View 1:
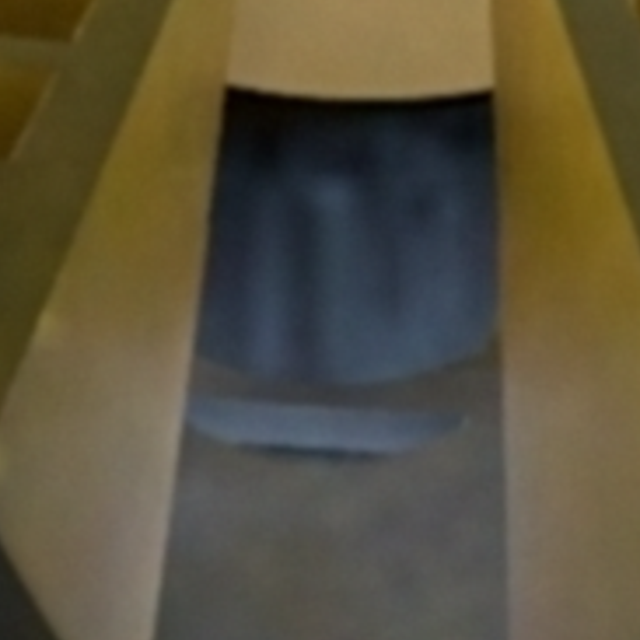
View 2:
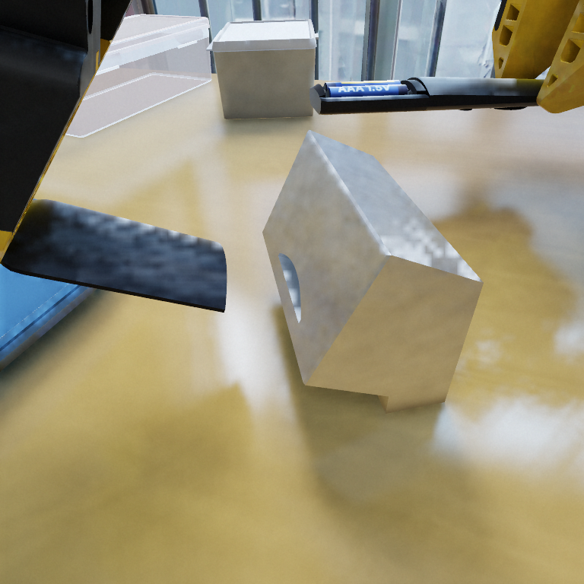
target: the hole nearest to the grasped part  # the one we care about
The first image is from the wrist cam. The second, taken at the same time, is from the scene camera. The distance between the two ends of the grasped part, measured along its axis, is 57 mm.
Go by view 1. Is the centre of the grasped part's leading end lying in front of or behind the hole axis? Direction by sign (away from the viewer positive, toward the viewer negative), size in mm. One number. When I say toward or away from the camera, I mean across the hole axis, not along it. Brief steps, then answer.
View 1: leading end at (310, 358), hole at (309, 432)
View 2: leading end at (223, 267), hole at (291, 278)
Let g be the gap along the axis, d the offset away from view 1's camera, and s the offset to the right in view 1
s ≈ -0.3 mm
In view 1 it looks 8.4 mm out along the axis: 0.27 g + 0.96 d = 8.4
In view 2 it looks 22.0 mm out along the axis: 0.92 g + 0.2 d + 0.34 s = 22.0
Solving: g = 23.6 mm, d = 2.1 mm
Answer: 2.1
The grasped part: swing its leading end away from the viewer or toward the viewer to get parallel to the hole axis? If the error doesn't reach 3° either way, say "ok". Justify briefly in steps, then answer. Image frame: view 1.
Leading end at (310, 358)
50 mm back along its center line: (324, 144)
If it were straight, that would be at (318, 153)
The difference has a component of 8.6 px away from the viewer
At about 11.25 px/mm, that's 8.6 / 11.25 = 0.8 mm
Its rear end leans asin(0.8 / 50) = 1° that way, so its leading end points toward the viewer
Answer: ok
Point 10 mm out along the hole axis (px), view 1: (310, 410)
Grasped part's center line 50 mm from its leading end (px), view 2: (47, 227)
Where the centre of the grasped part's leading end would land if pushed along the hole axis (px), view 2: (289, 283)
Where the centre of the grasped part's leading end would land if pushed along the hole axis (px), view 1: (307, 417)
